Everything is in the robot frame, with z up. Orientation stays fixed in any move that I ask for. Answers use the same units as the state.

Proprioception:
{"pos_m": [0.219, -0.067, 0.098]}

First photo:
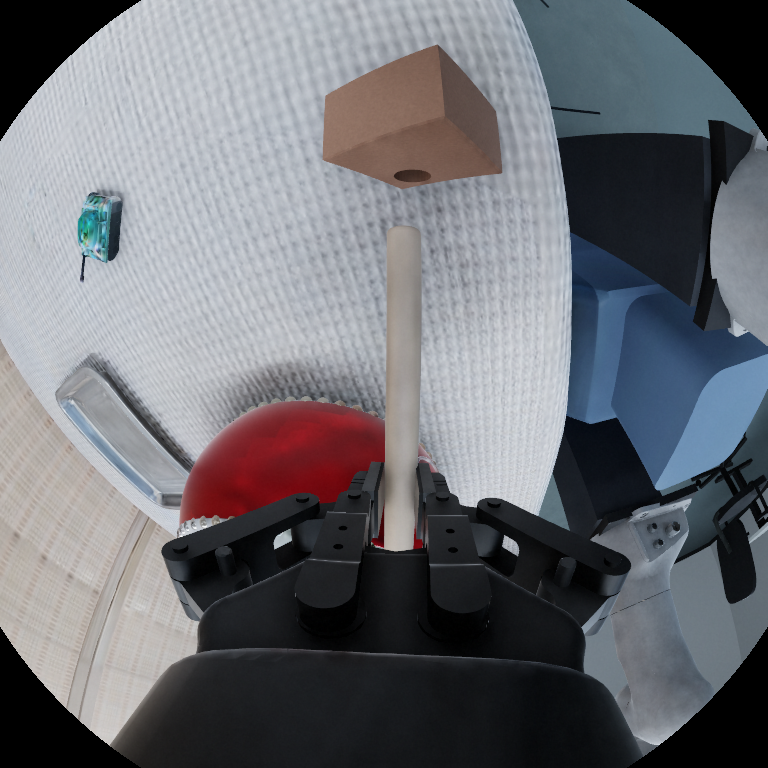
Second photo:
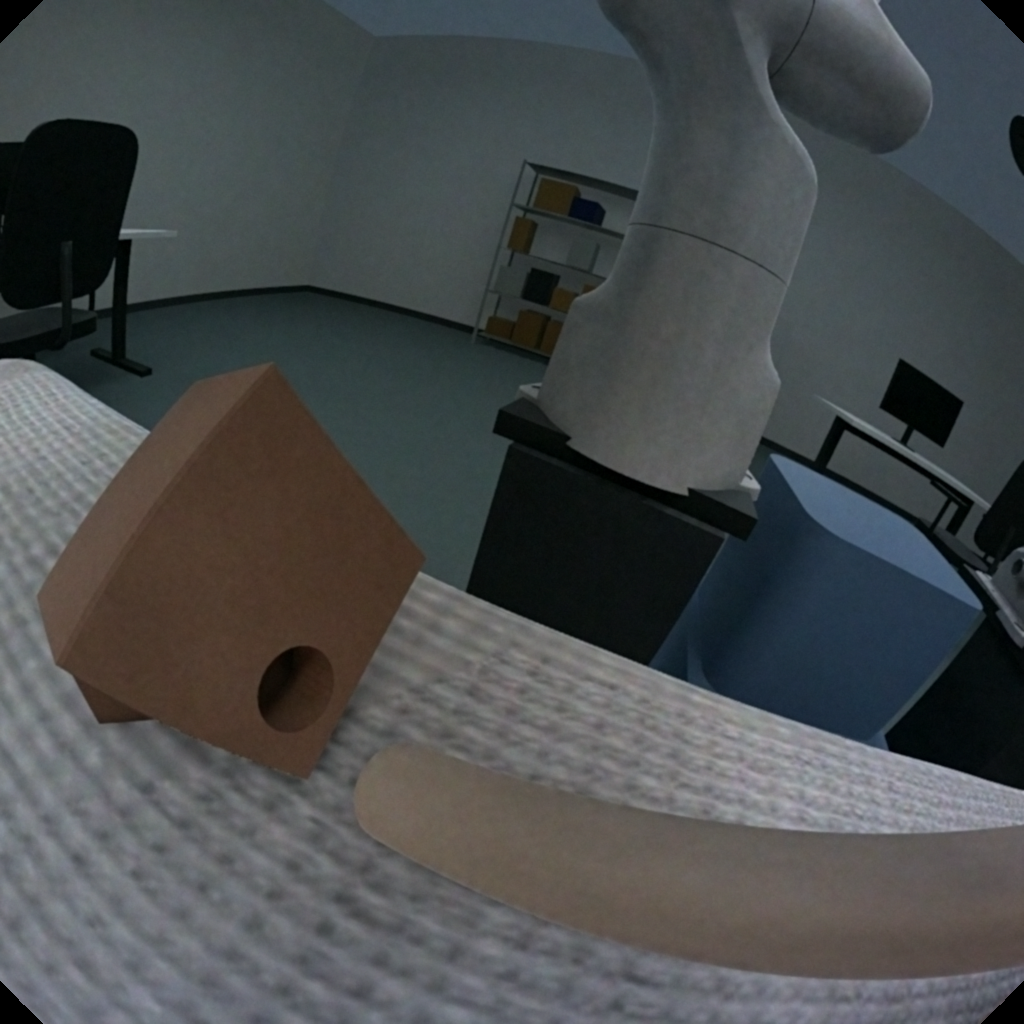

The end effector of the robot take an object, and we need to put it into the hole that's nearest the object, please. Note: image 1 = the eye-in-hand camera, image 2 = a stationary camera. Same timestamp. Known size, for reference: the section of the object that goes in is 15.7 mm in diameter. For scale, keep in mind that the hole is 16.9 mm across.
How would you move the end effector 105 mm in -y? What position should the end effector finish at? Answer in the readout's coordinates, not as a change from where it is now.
[0.219, -0.172, 0.098]
